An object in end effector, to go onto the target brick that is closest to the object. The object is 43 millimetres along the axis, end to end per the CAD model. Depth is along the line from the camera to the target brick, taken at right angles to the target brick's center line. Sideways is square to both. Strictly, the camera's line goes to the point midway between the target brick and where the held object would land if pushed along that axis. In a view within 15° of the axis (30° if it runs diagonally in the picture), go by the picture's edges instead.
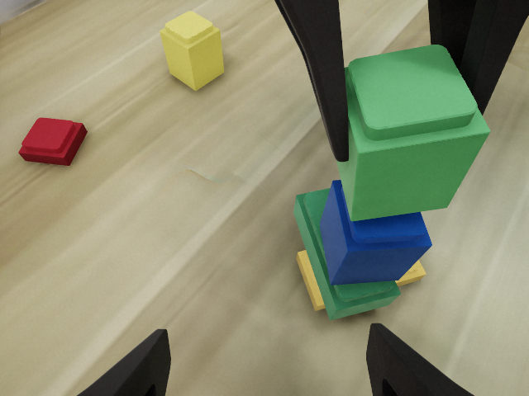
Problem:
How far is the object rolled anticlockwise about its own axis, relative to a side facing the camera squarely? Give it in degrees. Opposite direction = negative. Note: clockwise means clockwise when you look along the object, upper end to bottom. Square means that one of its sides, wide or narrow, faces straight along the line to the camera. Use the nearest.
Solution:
+24.8

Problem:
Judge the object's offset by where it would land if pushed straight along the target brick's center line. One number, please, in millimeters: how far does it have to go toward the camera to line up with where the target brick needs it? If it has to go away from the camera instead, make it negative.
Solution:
+3 mm

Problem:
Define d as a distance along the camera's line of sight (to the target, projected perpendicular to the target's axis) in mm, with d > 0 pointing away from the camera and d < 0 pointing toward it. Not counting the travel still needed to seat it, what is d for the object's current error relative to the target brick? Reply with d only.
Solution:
3

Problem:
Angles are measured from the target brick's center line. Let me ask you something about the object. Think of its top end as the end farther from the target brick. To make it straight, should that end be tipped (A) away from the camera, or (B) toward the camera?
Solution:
A

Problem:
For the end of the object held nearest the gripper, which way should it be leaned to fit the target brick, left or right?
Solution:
right

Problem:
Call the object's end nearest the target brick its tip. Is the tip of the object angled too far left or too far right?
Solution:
Too far right

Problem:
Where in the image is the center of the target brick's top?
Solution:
(383, 204)

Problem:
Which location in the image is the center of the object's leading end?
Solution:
(386, 177)

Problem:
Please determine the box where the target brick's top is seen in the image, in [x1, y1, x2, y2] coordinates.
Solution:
[342, 174, 429, 238]

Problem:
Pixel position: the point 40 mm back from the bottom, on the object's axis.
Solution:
(406, 92)

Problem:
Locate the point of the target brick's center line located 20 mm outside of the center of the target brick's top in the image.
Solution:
(401, 173)

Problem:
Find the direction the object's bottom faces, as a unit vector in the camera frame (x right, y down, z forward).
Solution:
[0.15, 0.51, 0.85]

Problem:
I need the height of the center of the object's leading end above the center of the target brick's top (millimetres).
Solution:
11 mm

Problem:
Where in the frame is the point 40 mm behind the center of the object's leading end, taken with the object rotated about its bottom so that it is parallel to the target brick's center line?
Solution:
(431, 88)

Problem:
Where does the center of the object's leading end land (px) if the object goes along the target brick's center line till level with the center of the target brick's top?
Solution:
(377, 194)
